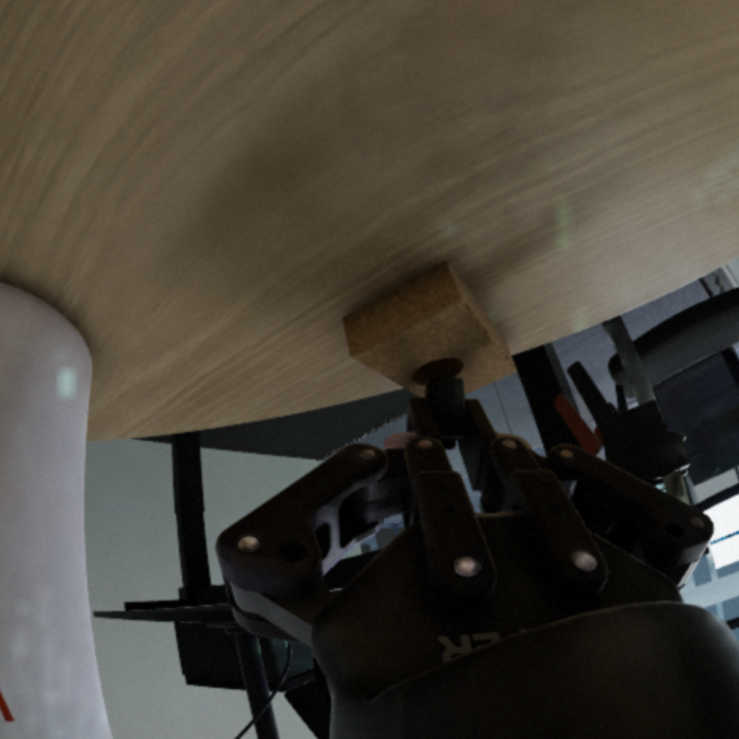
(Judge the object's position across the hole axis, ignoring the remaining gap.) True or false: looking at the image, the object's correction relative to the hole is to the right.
False
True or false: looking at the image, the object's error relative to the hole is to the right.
True
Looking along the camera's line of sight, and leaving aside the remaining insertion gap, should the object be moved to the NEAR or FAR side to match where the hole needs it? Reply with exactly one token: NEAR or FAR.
FAR
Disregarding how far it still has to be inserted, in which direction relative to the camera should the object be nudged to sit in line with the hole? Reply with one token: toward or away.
away
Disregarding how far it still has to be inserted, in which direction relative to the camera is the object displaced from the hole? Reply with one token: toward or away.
toward
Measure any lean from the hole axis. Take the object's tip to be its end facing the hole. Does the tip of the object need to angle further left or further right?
Further left
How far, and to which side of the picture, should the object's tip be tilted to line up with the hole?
18° to the left
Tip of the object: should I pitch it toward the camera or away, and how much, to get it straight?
Away, 20°
